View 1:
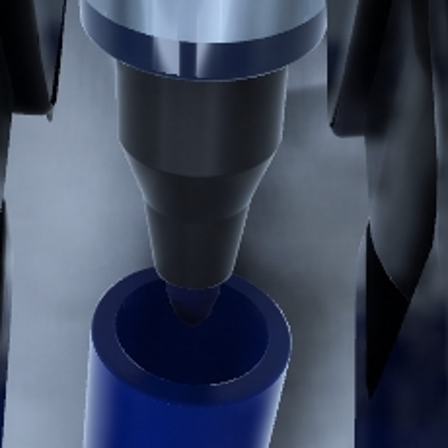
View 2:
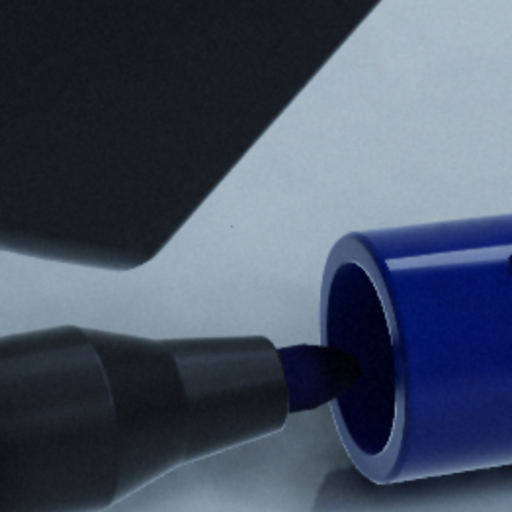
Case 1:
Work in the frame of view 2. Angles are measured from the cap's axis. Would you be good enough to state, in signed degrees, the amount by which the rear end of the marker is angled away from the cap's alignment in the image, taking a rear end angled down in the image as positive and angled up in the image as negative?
+2°
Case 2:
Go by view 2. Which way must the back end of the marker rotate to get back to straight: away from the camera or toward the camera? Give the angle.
Away from the camera, 4°
